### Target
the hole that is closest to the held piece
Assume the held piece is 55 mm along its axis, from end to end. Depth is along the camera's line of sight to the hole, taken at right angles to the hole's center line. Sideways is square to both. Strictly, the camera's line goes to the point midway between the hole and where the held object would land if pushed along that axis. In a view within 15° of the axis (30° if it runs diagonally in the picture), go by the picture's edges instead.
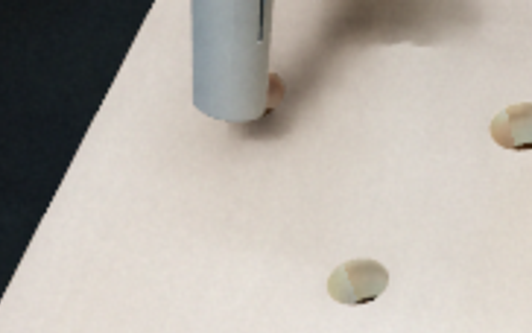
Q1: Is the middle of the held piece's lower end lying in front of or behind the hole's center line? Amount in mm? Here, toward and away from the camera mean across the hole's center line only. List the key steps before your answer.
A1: Leading end at (229, 105), hole at (247, 94)
Gap along the axis ≈ 11.1 mm
Pushed straight in, it lands at (246, 145)
Its miss has a component of 48.3 px toward the viewer
Scale that way ≈ 3.31 px/mm
Offset = 48.3 / 3.31 = 14.6 mm
Answer: 14.6 mm in front

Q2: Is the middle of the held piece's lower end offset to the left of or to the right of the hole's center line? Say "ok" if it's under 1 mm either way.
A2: Left

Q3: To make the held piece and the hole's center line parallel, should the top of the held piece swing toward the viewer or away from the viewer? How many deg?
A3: 9° toward

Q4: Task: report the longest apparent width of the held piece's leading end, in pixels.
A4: 74

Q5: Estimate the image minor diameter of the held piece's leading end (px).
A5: 34

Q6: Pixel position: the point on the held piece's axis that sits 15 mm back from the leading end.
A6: (231, 36)

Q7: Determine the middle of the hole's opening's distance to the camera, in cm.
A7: 40.8 cm

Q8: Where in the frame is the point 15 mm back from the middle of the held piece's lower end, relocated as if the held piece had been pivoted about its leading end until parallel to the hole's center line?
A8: (205, 47)
